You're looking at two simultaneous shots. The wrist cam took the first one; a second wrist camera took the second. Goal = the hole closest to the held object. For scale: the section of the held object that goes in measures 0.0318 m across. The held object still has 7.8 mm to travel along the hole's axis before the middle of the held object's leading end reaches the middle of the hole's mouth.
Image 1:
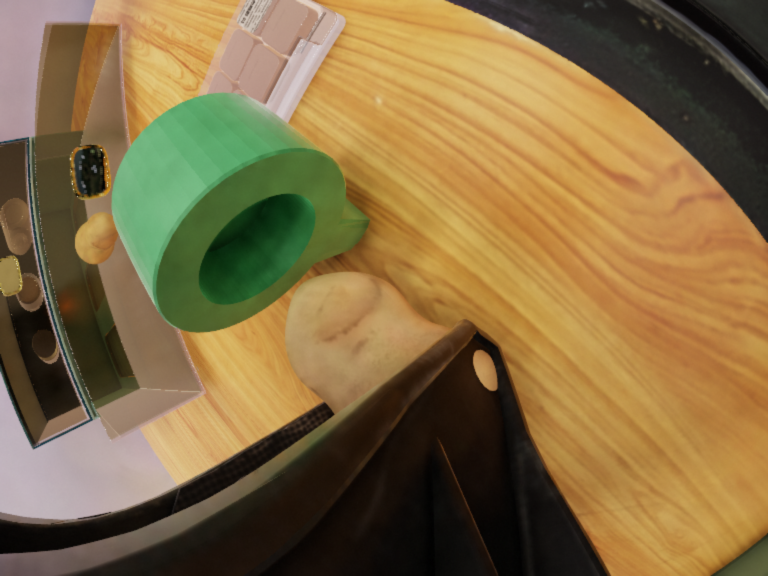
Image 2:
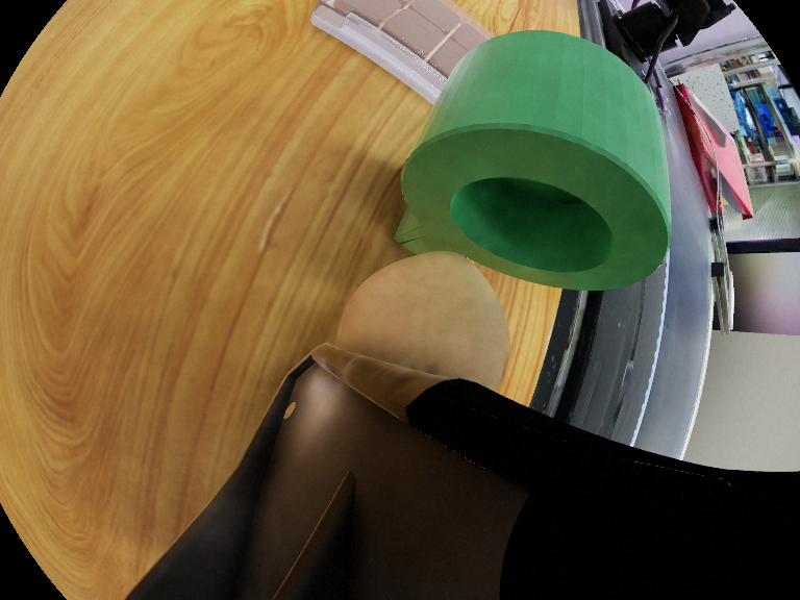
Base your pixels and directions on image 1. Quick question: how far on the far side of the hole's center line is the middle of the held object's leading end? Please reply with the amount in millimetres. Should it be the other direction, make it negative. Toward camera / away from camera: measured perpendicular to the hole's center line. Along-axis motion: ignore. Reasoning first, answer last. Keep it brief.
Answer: Image 1: leading end at (301, 287), hole at (260, 253)
Image 2: leading end at (456, 255), hole at (530, 233)
Let g be the gap along the axis, d the offset away from image 1's camera, and s the offset to the right in image 1
s ≈ 2.0 mm
In image 1 it looks 13.3 mm out along the axis: 0.85 g + 0.53 d - 0.01 s = 13.3
In image 2 it looks -12.7 mm across the axis (right is positive): -1.0 d + 0.01 s = -12.7
Solving: g = 7.7 mm, d = 12.7 mm
Answer: 12.7
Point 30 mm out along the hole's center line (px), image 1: (348, 349)
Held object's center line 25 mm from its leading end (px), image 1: (371, 357)
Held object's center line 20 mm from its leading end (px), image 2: (420, 352)
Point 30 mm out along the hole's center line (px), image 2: (481, 387)
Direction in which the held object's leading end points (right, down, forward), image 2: [0.37, -0.92, 0.14]
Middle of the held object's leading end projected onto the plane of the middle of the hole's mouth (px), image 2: (468, 222)
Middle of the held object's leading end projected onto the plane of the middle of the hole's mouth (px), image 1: (283, 266)
